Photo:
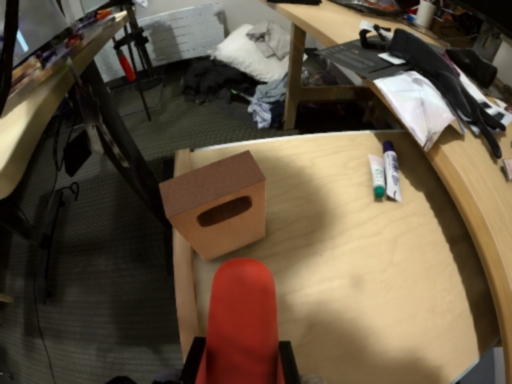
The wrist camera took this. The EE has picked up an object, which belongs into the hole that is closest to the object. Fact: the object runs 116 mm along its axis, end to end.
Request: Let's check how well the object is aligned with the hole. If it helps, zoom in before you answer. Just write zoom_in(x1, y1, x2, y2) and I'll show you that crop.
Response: zoom_in(130, 100, 410, 380)
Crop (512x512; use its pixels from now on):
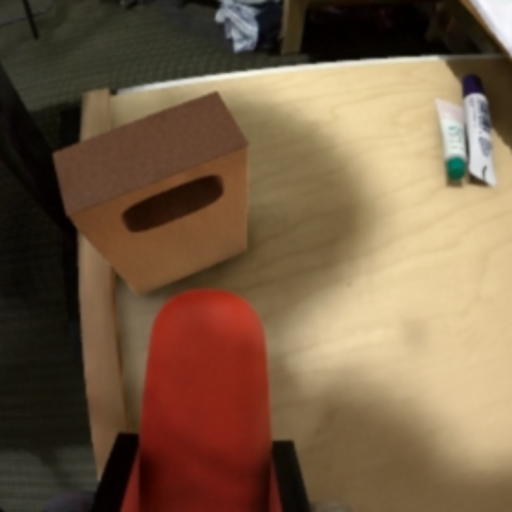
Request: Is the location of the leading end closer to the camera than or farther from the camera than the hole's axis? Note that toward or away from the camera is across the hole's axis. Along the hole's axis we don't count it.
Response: farther
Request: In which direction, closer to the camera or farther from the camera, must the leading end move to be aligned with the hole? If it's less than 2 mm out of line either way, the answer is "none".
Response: closer
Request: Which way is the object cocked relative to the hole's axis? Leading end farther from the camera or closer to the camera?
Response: closer
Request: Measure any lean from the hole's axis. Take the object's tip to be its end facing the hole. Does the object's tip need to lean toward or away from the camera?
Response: It needs to lean away from the camera.
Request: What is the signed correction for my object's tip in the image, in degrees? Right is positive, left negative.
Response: -26°
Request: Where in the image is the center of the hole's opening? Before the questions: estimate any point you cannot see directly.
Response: (174, 205)
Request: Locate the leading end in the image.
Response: (209, 290)
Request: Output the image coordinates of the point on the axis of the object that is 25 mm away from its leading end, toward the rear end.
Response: (207, 370)
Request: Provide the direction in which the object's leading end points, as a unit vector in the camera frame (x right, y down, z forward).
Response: [0.02, -0.92, 0.40]
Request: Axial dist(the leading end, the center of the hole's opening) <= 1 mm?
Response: no
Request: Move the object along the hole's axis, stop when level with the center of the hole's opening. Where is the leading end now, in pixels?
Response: (175, 211)
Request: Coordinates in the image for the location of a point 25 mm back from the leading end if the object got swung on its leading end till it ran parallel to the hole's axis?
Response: (244, 363)
